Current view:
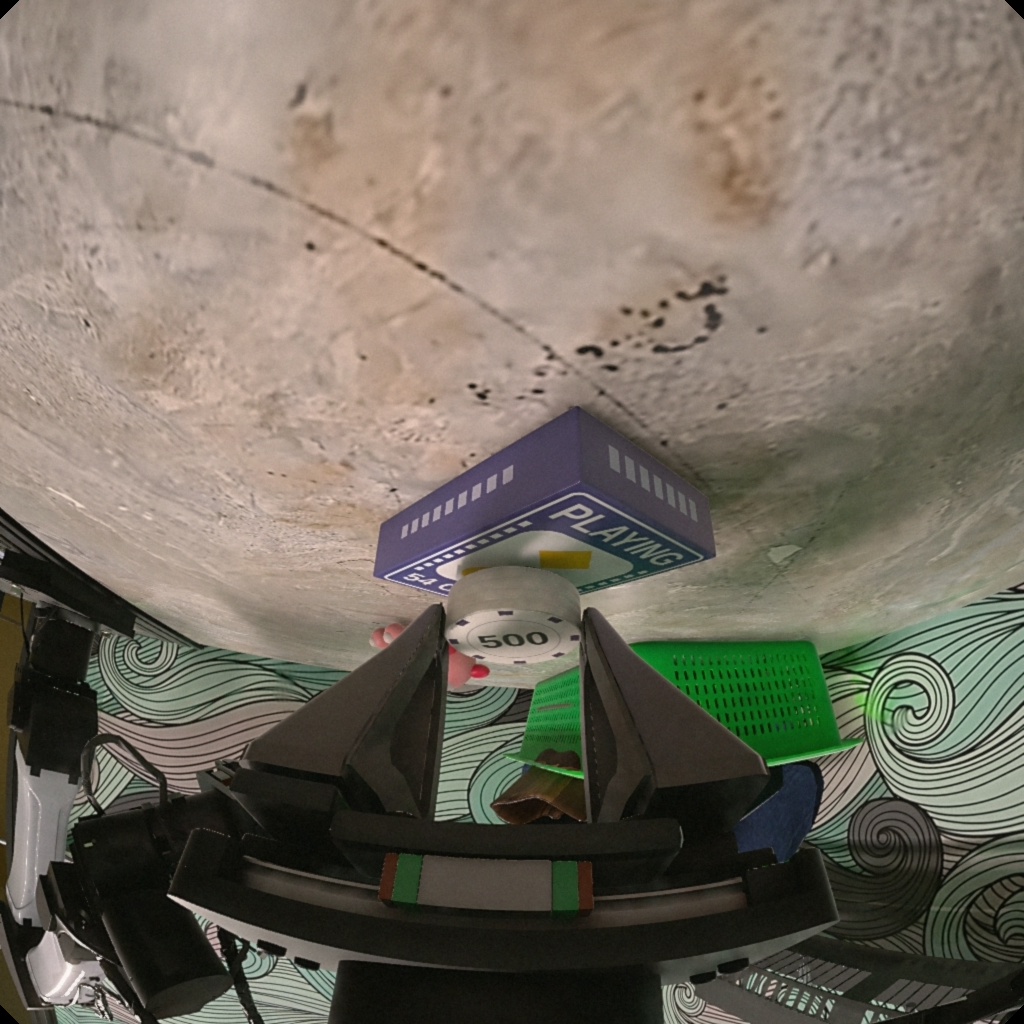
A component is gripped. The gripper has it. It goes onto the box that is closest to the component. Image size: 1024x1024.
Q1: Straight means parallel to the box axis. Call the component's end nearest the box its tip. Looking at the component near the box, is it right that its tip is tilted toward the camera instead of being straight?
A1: No
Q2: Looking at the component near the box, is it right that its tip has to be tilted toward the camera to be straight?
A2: Yes
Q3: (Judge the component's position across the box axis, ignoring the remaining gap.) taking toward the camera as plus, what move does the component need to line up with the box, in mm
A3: +7.3 mm
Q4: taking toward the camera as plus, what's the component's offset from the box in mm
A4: -7.3 mm
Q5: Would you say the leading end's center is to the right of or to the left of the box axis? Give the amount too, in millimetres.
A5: Left, 5.3 mm
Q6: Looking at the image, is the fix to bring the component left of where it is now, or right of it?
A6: The fix is to bring it right.
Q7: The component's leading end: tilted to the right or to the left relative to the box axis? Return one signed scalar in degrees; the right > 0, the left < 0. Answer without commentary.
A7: -1
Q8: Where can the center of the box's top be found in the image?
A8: (532, 570)
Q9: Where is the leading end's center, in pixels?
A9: (514, 600)
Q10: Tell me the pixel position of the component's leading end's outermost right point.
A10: (579, 600)
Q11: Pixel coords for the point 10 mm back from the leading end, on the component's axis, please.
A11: (513, 630)
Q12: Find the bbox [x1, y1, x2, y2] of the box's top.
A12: [371, 480, 718, 614]
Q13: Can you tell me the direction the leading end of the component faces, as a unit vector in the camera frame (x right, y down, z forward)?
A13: [0.02, -0.78, 0.62]
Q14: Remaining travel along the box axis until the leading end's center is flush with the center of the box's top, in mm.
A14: 7.3 mm
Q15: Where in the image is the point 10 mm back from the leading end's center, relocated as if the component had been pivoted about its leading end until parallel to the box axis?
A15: (512, 632)
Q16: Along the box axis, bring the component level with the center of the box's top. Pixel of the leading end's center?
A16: (514, 577)
